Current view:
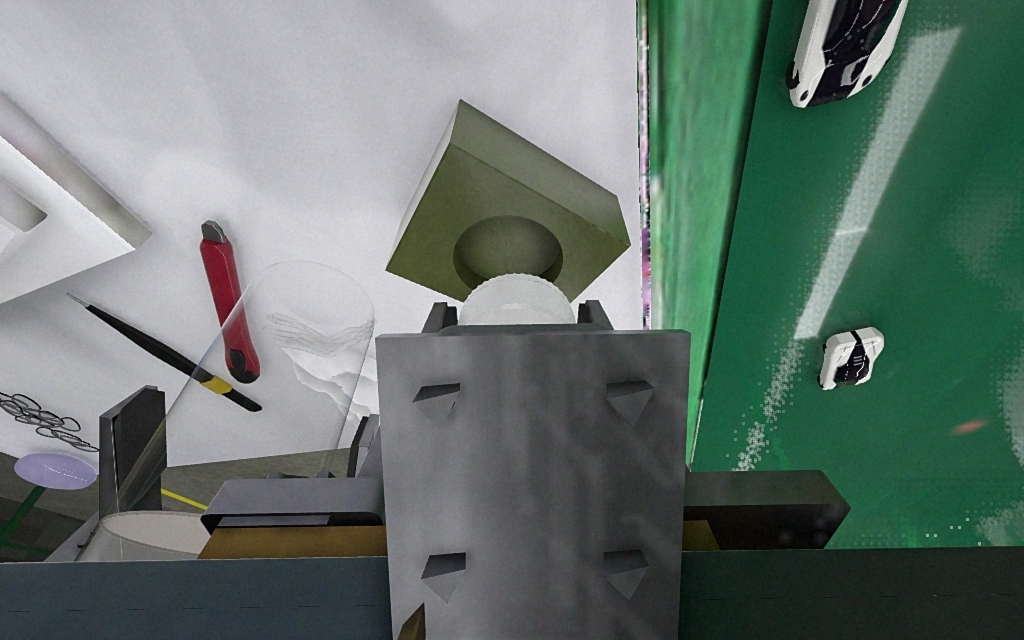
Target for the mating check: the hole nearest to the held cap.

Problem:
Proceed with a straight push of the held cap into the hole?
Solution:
Not yet. Swing the held cap's tail end 14° away from the camera, pivoting on its leading end. Shift the held cap 3 mm left. Then push it straight in.
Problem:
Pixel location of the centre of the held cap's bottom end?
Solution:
(516, 323)
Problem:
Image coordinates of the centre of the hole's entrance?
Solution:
(508, 262)
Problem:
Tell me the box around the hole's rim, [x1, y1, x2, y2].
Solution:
[452, 215, 563, 300]
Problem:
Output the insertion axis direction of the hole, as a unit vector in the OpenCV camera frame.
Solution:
[0.01, -0.75, 0.66]
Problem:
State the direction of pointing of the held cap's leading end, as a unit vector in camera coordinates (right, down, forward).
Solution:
[-0.01, -0.57, 0.82]
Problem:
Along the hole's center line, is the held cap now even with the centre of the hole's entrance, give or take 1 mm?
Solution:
No
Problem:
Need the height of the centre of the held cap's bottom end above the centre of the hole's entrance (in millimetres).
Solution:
31
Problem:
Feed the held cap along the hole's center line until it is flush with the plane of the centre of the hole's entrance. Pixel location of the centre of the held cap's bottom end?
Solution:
(516, 263)
